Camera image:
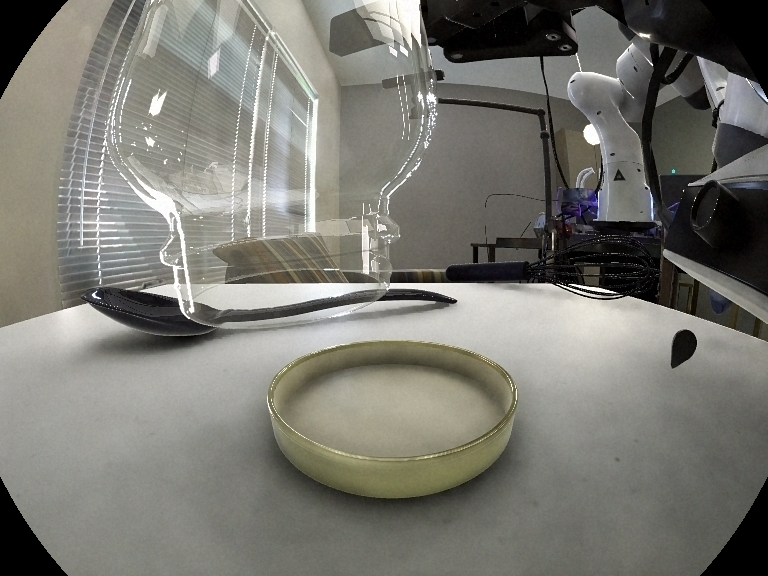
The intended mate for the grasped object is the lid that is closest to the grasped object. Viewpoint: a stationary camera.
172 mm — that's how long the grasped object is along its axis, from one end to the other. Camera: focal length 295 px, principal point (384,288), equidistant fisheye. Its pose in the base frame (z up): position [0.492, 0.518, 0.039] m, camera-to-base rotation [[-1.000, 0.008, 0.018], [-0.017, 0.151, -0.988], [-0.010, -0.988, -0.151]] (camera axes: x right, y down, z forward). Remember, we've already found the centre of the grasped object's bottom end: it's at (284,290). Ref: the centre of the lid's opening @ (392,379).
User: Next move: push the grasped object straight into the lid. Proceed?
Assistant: No. Swing the grasped object's rear end 6.3° farther from the camera, pivoting on its lower end. Move the grasped object 28 mm right and 11 mm closer to the camera. Then guide it straight in.
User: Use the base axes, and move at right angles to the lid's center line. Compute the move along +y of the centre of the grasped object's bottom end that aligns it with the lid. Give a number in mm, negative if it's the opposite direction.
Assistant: 6
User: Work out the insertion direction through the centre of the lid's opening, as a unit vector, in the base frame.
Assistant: [0.00, 0.00, -1.00]
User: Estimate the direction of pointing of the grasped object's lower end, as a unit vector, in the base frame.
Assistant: [-0.01, -0.11, -0.99]
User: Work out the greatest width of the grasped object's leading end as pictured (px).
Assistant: 210 px
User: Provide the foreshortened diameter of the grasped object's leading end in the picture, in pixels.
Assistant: 58 px
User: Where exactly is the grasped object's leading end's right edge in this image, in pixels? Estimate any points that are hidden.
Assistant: (388,283)
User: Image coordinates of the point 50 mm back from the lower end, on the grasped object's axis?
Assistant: (277,110)
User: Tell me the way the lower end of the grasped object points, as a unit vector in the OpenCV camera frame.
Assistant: [0.02, 0.96, 0.26]
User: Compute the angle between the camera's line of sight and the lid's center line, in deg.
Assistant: 63.6°
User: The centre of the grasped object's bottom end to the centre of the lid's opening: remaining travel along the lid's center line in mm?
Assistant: 23 mm
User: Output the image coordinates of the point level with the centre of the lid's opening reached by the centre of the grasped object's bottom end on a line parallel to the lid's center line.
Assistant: (291,367)
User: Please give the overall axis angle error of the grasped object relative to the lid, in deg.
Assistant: 6.5°
